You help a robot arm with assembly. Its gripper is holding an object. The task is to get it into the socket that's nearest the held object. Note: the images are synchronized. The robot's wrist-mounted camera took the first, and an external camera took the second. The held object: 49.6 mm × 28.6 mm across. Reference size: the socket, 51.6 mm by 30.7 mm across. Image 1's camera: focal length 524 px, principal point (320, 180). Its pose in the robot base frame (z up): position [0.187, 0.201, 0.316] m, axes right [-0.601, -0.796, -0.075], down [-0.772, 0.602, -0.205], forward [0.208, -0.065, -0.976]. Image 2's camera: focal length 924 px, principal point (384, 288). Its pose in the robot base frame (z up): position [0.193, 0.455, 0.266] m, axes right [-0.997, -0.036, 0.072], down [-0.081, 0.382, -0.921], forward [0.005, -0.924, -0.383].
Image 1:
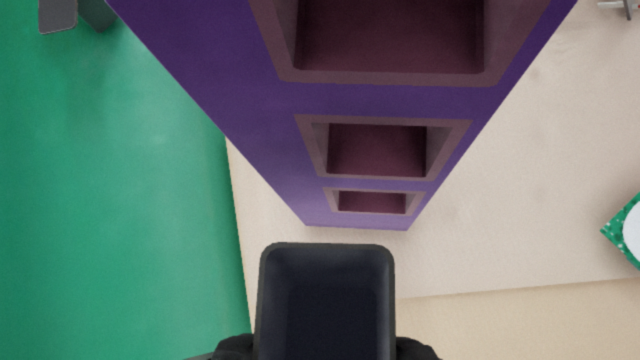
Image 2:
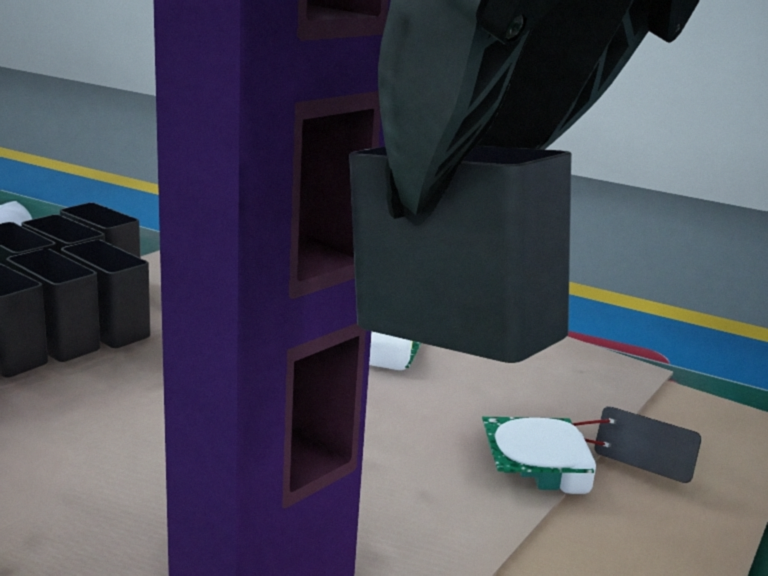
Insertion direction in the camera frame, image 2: [-0.73, -0.31, 0.60]
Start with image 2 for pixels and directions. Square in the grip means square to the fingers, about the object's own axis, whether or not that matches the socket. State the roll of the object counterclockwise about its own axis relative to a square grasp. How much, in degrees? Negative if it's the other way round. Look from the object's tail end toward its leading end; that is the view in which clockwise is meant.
0.9
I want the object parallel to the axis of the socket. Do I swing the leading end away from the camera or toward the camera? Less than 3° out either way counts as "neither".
neither
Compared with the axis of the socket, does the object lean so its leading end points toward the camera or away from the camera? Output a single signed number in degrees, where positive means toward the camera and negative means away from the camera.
-1.9
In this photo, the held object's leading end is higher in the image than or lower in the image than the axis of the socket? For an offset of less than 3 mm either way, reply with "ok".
Lower
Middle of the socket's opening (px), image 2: (335, 195)
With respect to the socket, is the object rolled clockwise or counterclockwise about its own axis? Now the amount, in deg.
Clockwise, 1.4°
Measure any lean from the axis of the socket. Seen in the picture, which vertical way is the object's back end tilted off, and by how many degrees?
Up, 9.4°
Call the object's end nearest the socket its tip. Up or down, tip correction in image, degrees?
Up 9.4°
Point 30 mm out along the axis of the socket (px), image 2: (407, 220)
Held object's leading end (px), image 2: (381, 233)
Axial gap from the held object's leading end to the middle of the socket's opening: 29.8 mm
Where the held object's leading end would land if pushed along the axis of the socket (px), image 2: (310, 206)
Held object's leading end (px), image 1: (330, 266)
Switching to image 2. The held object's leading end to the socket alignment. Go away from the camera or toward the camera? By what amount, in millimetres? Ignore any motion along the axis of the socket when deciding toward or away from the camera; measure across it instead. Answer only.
Away, 9.3 mm
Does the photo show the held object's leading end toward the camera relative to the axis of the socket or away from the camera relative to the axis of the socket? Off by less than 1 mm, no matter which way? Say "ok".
Toward
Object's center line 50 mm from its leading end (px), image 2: (530, 254)
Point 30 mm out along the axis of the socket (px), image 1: (373, 269)
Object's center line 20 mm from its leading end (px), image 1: (328, 347)
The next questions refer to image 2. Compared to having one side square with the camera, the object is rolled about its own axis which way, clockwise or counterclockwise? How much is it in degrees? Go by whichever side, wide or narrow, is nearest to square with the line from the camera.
Counterclockwise, 15.9°
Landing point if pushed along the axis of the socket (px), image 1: (336, 154)
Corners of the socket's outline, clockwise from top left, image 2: (302, 119), (374, 108), (364, 260), (296, 282)
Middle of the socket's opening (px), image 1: (377, 154)
